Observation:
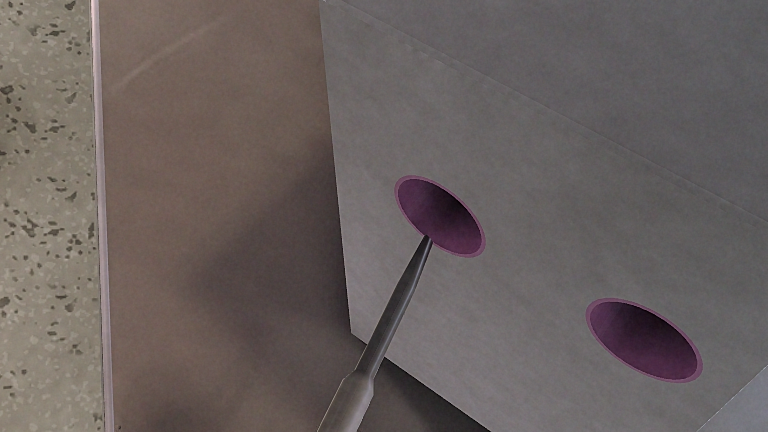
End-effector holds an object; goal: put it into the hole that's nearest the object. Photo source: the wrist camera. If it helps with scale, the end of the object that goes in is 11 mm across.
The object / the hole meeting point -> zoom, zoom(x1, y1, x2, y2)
zoom(240, 60, 600, 420)
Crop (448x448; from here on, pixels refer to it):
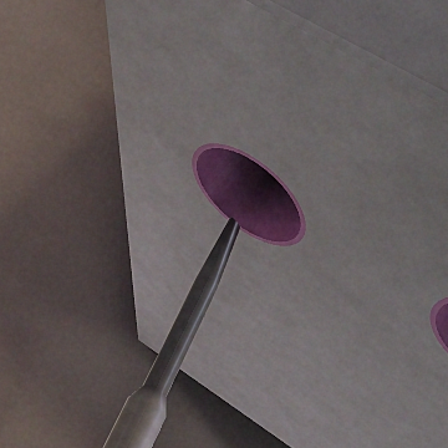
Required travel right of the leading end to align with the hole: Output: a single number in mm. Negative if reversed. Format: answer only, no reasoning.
-0.7
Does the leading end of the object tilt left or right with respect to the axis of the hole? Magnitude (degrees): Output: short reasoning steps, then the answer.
Leading end at (235, 222)
20 mm back along its center line: (144, 412)
If it were straight, that would be at (98, 383)
The difference has a component of 53.1 px right
At about 11.94 px/mm, that's 53.1 / 11.94 = 4.4 mm
Its rear end leans asin(4.4 / 20) = 13° that way, so its leading end points left
Final answer: 13° left
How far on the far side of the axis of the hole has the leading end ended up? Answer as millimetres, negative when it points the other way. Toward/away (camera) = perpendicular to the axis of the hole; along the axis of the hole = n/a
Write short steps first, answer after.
Leading end at (235, 222), hole at (247, 196)
Gap along the axis ≈ 2.1 mm
Pushed straight in, it lands at (248, 207)
Its miss has a component of 7.4 px away from the camera
Scale that way ≈ 5.05 px/mm
Offset = 7.4 / 5.05 = 1.5 mm
Final answer: 1.5
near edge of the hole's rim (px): (267, 171)
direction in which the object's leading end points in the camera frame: [0.41, -0.78, 0.47]
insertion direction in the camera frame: [0.60, -0.67, 0.44]
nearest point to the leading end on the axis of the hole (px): (233, 211)
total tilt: 13°
